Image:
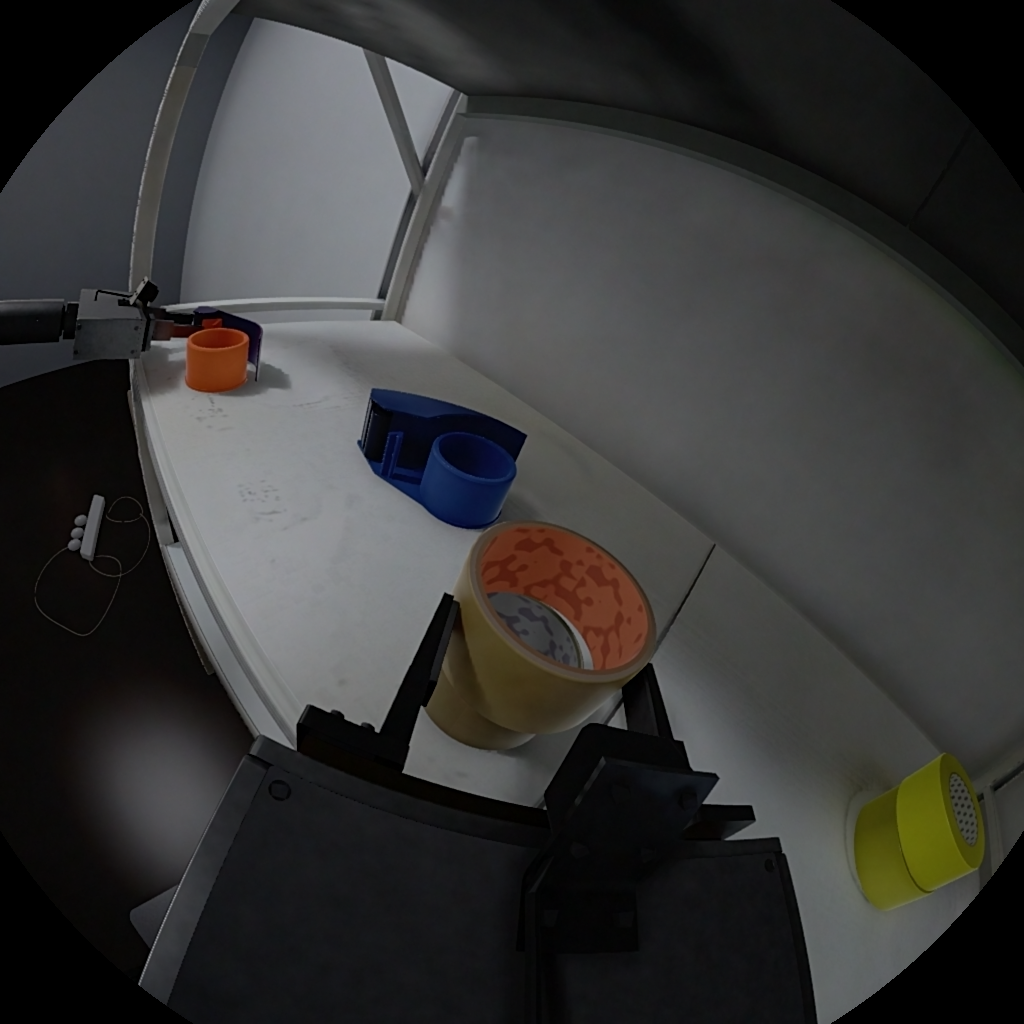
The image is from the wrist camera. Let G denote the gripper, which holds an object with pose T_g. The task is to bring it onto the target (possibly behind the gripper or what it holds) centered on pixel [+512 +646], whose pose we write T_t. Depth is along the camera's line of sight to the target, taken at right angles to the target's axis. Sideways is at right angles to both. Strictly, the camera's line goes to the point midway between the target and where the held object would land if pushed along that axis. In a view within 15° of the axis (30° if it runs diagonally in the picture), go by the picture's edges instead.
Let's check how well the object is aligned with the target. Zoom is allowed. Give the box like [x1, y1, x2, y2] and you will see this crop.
[390, 530, 680, 820]
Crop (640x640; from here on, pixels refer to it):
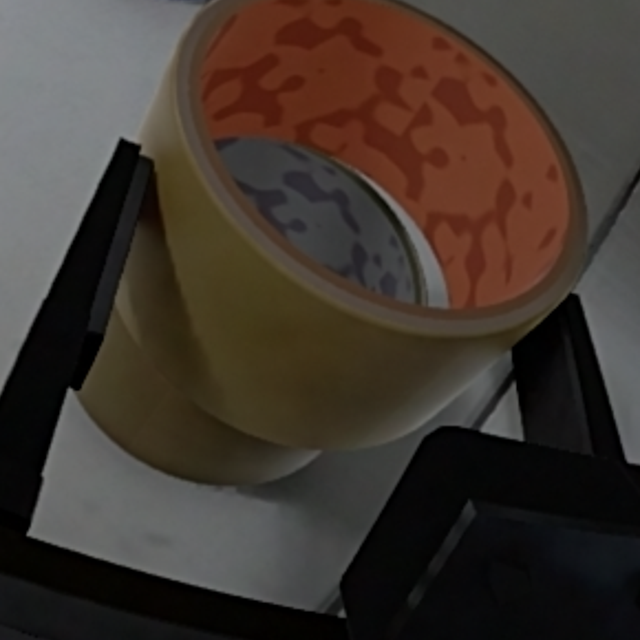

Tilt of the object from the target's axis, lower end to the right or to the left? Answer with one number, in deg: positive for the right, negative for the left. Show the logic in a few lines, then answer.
Lower end at (297, 269)
30 mm back along its center line: (357, 187)
If it were straight, that would be at (355, 189)
The difference has a component of 0.5 px to the right
At about 5.09 px/mm, that's 0.5 / 5.09 = 0.1 mm
Its top leans asin(0.1 / 30) = 0° that way
Final answer: 0

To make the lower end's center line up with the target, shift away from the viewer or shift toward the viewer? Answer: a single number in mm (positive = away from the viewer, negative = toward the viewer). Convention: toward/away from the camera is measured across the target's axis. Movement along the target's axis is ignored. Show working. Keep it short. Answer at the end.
Lower end at (297, 269), target at (271, 256)
Gap along the axis ≈ 14.5 mm
Pushed straight on, it lands at (273, 301)
Its miss has a component of 35.9 px toward the viewer
Scale that way ≈ 3.33 px/mm
Offset = 35.9 / 3.33 = 10.8 mm
Final answer: 10.8

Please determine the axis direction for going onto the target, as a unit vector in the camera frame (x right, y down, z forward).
[-0.35, 0.75, 0.56]

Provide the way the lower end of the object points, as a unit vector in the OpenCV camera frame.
[-0.37, 0.75, 0.54]

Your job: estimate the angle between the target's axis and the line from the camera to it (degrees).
40

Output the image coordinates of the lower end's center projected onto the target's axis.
(293, 222)
